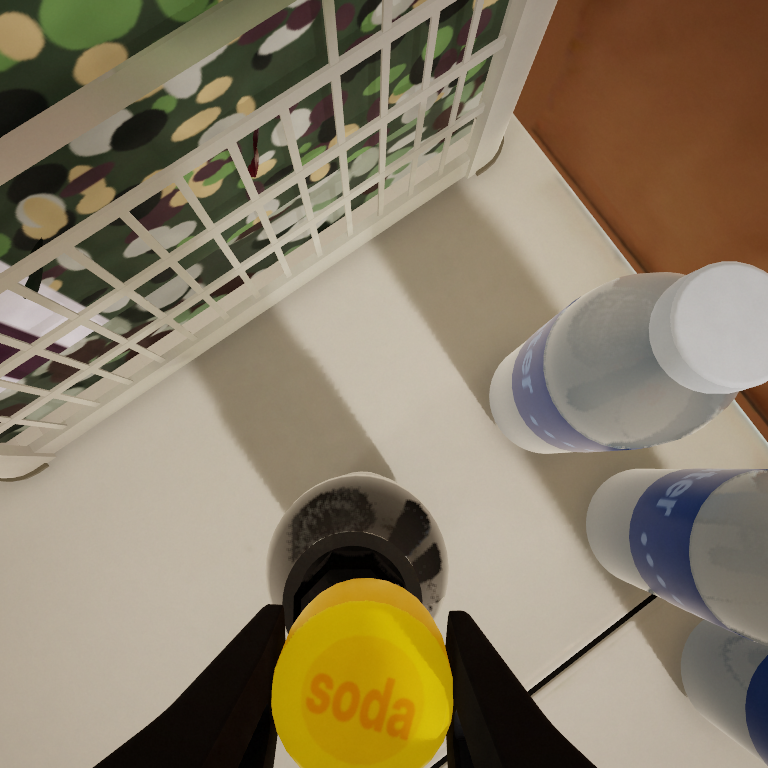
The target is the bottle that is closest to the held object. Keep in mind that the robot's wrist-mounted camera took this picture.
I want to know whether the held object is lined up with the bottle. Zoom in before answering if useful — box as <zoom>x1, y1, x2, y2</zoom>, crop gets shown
<zoom>220, 458, 530, 768</zoom>
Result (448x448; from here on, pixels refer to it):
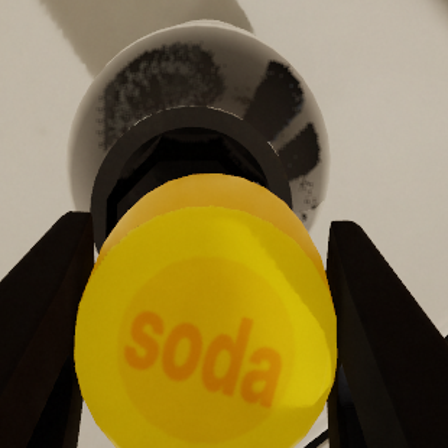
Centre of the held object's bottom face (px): (210, 288)
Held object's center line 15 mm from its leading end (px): (206, 333)
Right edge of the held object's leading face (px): (322, 287)
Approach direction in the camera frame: [-0.02, 0.13, 0.99]
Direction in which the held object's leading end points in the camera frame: [-0.01, 0.11, 0.99]
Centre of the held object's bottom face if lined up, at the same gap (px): (185, 248)
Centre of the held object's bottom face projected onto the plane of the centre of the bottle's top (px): (210, 271)

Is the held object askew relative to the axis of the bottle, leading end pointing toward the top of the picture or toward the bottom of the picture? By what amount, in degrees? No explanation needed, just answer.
Up, 1 degree

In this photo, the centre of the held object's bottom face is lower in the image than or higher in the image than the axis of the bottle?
Lower

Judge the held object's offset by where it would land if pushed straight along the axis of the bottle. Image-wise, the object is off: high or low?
Low

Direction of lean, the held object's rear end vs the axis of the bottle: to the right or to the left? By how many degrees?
Left, 1 degree
